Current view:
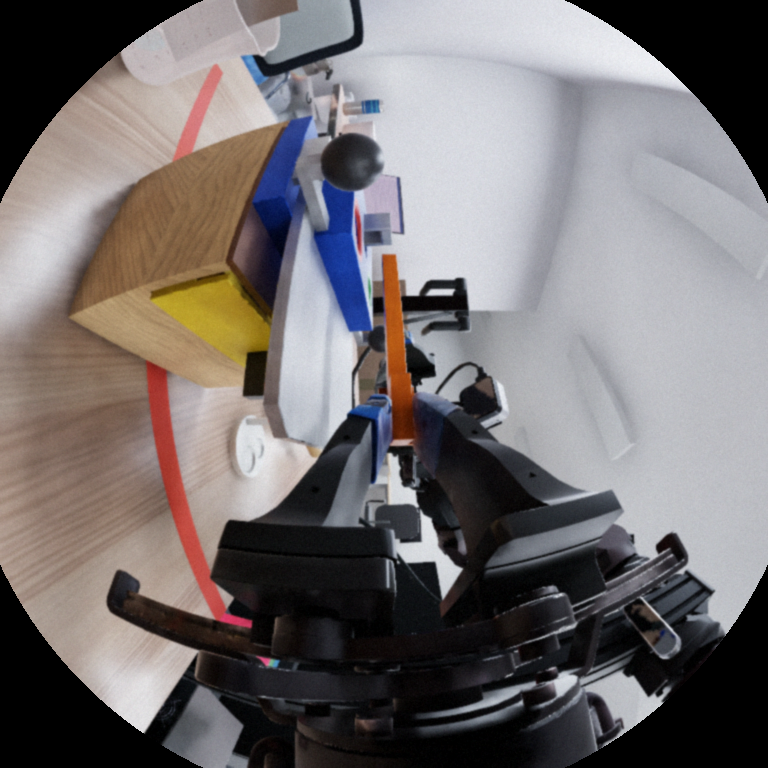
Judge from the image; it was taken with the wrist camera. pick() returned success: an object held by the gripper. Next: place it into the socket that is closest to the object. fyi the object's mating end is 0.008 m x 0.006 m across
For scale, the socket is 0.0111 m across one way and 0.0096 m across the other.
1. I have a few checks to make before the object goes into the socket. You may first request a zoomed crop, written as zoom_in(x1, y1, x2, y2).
zoom_in(340, 190, 440, 290)
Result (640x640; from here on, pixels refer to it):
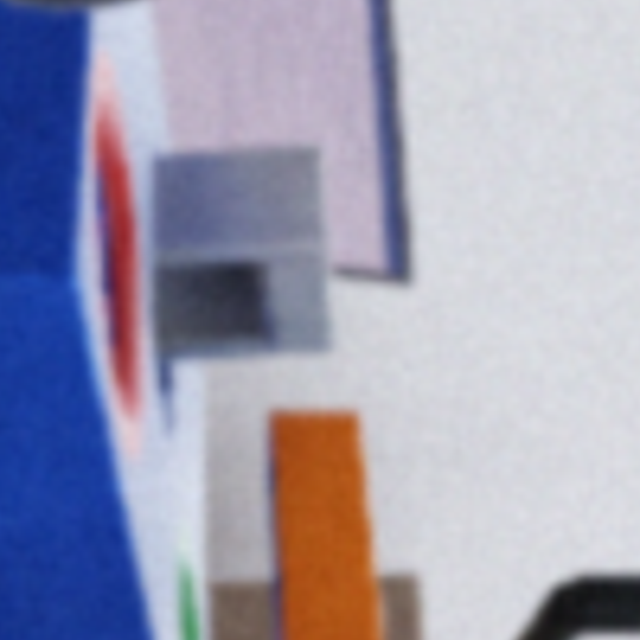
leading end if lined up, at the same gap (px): (203, 431)
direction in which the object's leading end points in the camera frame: [-0.03, -0.95, 0.31]
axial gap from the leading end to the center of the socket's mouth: 16.4 mm
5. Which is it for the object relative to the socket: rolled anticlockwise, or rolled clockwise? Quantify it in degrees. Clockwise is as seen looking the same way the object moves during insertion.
5.9 degrees clockwise
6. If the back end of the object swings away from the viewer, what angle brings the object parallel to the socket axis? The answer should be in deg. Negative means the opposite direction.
2.1
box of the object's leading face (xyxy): [267, 406, 360, 446]
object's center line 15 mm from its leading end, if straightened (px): (319, 557)
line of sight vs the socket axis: 45.5 degrees
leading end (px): (313, 426)
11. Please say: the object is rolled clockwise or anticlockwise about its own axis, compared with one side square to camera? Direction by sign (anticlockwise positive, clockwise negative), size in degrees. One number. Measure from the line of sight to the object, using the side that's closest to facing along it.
-5.8
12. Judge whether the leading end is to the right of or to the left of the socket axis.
right
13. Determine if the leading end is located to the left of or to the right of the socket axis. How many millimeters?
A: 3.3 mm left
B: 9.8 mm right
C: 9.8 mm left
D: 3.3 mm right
B
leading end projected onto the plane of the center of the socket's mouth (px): (307, 299)
